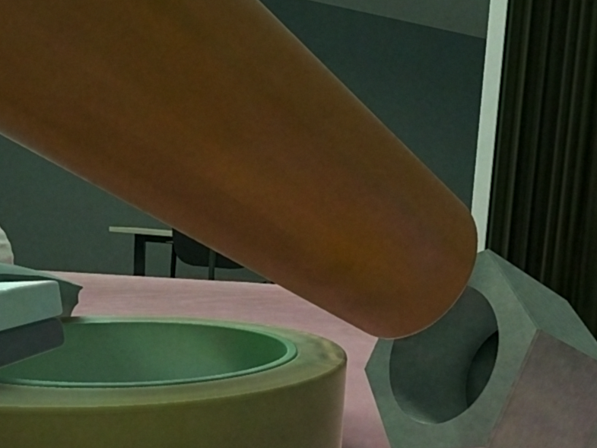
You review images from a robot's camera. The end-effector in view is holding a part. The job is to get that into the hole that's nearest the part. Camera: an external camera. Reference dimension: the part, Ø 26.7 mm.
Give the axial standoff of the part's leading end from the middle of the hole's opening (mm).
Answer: 16.0 mm
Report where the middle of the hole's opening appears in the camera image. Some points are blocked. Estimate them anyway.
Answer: x=439, y=351
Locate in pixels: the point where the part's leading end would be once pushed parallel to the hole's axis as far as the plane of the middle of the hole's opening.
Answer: x=472, y=299
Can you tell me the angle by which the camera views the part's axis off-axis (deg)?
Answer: 49 degrees
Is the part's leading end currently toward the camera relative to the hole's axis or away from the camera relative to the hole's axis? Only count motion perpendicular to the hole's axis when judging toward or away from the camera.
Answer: Toward
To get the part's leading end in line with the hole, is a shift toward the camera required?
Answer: No
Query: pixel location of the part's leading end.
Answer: x=414, y=268
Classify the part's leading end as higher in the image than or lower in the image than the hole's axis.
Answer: Higher
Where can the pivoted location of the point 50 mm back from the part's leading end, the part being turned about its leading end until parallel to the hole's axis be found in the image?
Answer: x=85, y=92
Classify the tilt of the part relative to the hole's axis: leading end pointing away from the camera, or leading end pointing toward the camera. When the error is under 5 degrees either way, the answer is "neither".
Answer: neither
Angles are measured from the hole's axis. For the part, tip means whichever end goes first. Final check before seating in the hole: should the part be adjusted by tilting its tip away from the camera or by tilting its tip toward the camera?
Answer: It should be adjusted by tilting its tip 3° toward the camera.
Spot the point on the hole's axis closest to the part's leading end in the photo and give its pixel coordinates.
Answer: x=378, y=327
